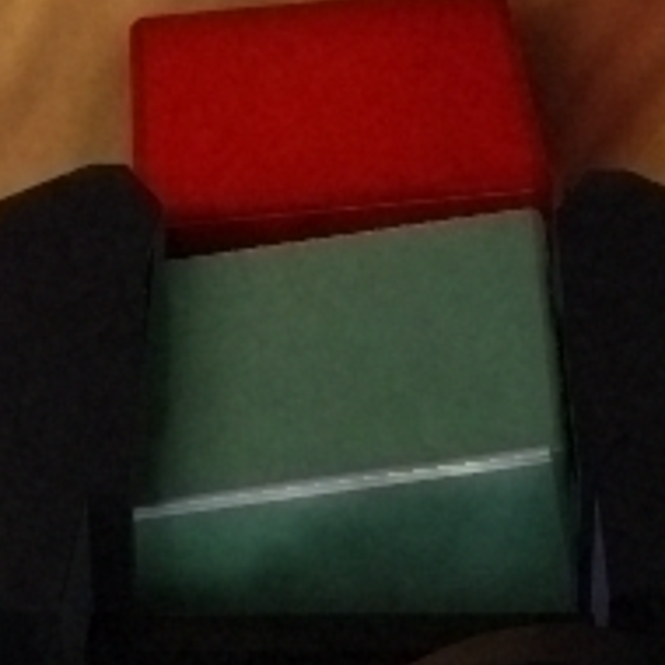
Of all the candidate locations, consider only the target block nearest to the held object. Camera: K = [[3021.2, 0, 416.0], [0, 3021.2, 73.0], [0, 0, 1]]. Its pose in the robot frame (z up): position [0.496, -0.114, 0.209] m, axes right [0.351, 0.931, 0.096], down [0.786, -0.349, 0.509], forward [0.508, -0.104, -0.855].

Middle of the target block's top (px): [356, 366]
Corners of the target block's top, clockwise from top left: [131, 219], [554, 179], [565, 503], [170, 543]
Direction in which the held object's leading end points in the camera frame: [-0.02, -0.48, 0.88]
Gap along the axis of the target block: 0.0106 m
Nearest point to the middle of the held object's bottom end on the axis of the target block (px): [368, 455]
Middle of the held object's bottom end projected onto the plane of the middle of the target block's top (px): [350, 322]
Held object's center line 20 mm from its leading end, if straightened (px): [387, 599]
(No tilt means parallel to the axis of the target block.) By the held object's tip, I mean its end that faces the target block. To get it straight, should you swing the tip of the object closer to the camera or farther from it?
closer
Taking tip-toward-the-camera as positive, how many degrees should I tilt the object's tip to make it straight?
2.8 degrees
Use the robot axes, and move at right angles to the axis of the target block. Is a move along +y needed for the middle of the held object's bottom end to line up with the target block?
No
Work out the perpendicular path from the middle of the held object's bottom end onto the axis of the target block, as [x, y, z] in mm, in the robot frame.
[3.9, -1.0, 0.0]
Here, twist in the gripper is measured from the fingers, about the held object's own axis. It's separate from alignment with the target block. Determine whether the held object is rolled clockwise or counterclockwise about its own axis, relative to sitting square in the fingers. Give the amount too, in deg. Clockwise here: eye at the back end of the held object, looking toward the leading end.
Counterclockwise, 9.5 degrees
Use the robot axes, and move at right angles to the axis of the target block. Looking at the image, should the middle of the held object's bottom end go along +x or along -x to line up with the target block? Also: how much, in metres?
+x, 0.0039 m
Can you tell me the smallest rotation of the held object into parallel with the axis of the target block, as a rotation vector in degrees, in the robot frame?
[-3, 4, 0]
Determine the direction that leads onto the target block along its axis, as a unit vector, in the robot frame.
[0.00, 0.00, -1.00]
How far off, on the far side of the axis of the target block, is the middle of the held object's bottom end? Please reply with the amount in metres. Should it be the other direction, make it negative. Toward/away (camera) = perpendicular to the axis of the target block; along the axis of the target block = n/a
-0.0041
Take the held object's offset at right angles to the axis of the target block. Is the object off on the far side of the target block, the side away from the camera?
No
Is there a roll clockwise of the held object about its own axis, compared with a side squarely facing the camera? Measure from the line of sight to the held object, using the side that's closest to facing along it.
No
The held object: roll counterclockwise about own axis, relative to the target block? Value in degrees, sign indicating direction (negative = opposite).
6.1
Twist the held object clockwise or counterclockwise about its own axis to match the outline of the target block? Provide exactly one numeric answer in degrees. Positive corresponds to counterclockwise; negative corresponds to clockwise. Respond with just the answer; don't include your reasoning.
-6.1
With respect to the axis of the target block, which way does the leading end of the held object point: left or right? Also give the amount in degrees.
Right, 4.4 degrees
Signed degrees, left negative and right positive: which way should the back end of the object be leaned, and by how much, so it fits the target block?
+4.4°
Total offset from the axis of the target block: 0.0041 m
